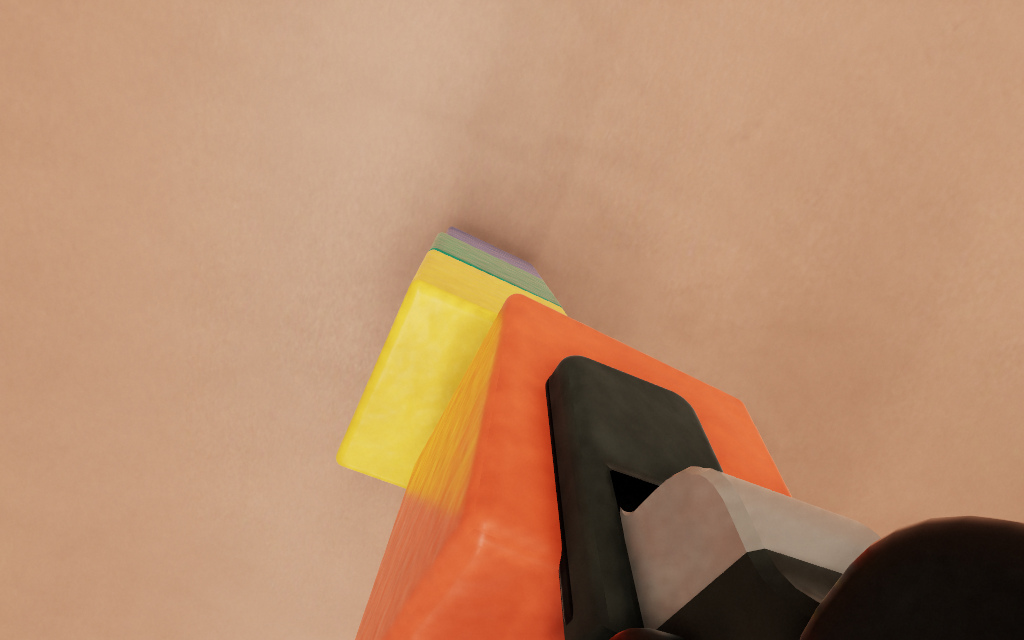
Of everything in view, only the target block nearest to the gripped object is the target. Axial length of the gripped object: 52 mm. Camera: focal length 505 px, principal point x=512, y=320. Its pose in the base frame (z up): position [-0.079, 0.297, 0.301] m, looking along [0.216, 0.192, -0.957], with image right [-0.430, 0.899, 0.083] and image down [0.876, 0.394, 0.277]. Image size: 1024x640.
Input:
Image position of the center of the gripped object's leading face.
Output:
x=567, y=433

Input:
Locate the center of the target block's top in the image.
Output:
x=466, y=415

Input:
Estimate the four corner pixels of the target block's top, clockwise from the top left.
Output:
x=412, y=280, x=603, y=363, x=512, y=529, x=332, y=466

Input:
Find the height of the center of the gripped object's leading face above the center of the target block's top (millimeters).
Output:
16.2

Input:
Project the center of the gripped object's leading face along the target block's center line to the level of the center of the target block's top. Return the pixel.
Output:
x=555, y=399

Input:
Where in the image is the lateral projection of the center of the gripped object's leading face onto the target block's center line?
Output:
x=466, y=451

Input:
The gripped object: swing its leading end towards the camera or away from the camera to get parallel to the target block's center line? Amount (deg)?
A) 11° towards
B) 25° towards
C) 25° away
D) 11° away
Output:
D

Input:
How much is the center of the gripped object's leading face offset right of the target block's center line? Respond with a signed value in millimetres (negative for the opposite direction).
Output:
21.4

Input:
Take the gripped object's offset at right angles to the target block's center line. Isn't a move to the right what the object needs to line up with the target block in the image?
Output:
No

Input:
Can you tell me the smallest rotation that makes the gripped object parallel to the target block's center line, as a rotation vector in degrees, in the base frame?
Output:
[-3, -15, 0]

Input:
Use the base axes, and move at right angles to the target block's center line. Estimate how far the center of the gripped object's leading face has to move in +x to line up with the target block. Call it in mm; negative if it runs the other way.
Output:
12.1

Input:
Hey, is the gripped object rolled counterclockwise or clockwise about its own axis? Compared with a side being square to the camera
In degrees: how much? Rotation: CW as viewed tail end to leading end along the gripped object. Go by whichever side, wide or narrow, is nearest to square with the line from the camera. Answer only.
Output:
31° clockwise

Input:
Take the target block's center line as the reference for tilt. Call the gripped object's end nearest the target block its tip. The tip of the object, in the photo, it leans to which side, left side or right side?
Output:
right

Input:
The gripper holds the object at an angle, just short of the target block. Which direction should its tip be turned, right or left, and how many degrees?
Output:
Left, 11 degrees

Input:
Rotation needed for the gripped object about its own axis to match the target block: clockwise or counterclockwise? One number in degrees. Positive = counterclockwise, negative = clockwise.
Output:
1

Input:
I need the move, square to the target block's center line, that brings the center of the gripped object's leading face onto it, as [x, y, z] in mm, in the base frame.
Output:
[12.1, -17.7, 0.0]

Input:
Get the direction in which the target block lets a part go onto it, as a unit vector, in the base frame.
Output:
[0.00, 0.00, -1.00]
